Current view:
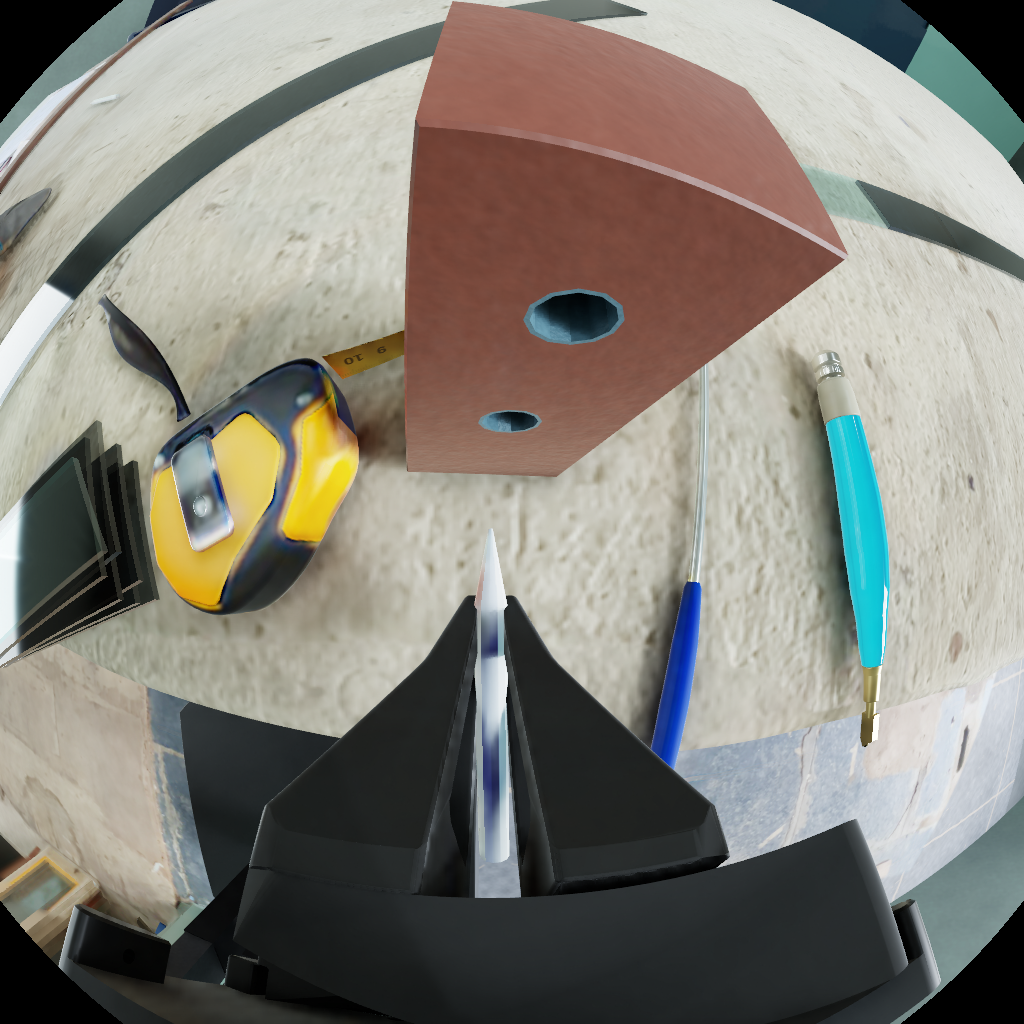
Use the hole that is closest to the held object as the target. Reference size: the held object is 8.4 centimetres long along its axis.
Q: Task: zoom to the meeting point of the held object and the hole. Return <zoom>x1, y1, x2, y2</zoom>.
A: <zoom>320, 380, 650, 710</zoom>
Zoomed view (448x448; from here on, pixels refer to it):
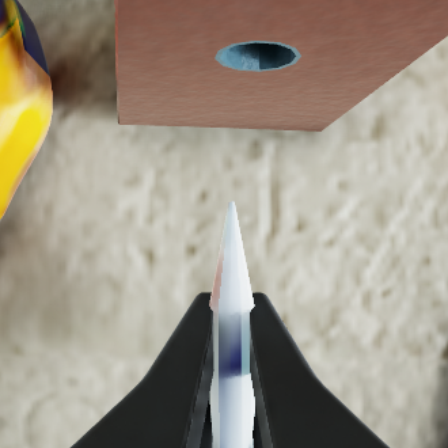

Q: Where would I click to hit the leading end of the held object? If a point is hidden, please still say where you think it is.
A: x=231, y=201

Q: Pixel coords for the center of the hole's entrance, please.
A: x=257, y=57

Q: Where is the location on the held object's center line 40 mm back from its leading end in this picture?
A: x=232, y=434

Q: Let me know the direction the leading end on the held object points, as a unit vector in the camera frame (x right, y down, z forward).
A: [-0.01, -0.99, 0.16]

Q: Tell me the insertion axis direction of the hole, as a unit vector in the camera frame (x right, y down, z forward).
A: [-0.02, -0.99, 0.16]

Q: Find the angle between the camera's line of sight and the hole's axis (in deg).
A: 69°

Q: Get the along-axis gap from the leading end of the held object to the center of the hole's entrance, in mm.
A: 23 mm

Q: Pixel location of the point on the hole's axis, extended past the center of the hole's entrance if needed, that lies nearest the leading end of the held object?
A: x=260, y=195

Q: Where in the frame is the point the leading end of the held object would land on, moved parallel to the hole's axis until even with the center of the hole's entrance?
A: x=230, y=71

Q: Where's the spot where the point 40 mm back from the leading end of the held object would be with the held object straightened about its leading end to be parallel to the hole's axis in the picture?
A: x=235, y=434

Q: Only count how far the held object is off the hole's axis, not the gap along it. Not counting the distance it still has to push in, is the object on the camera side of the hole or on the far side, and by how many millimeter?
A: On the far side, 7 mm.

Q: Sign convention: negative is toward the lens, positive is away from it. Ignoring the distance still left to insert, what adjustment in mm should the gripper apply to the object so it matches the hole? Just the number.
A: -7

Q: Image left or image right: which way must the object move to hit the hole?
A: Image right

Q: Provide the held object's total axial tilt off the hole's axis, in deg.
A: 1°
